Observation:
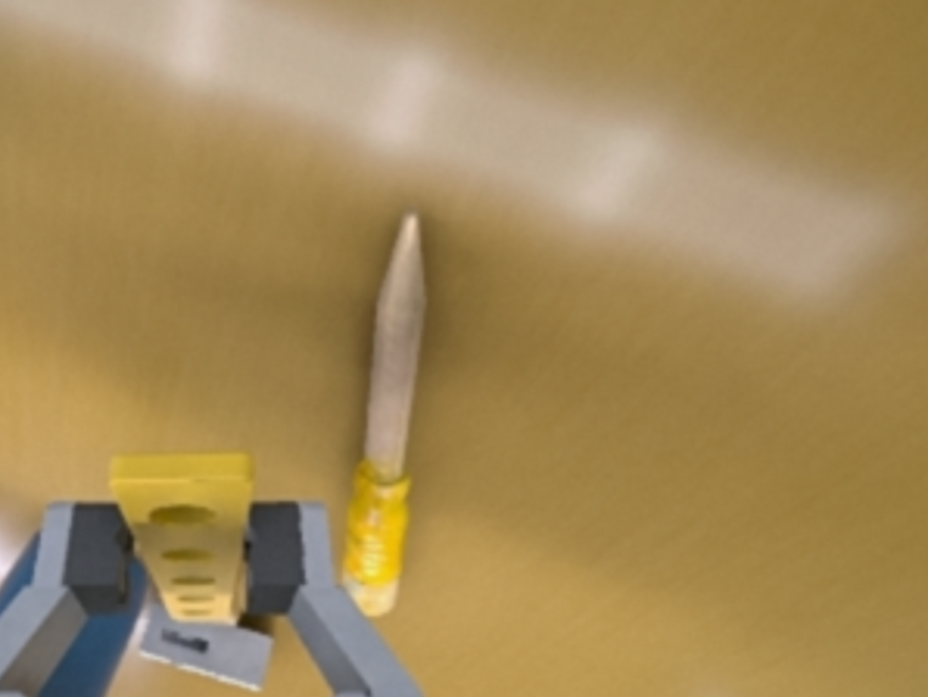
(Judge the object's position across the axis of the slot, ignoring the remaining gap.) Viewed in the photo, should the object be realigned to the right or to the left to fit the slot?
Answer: Left
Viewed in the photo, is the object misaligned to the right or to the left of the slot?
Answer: Right
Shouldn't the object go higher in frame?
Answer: No
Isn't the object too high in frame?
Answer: Yes
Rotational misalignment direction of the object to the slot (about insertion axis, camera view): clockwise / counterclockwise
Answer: counterclockwise
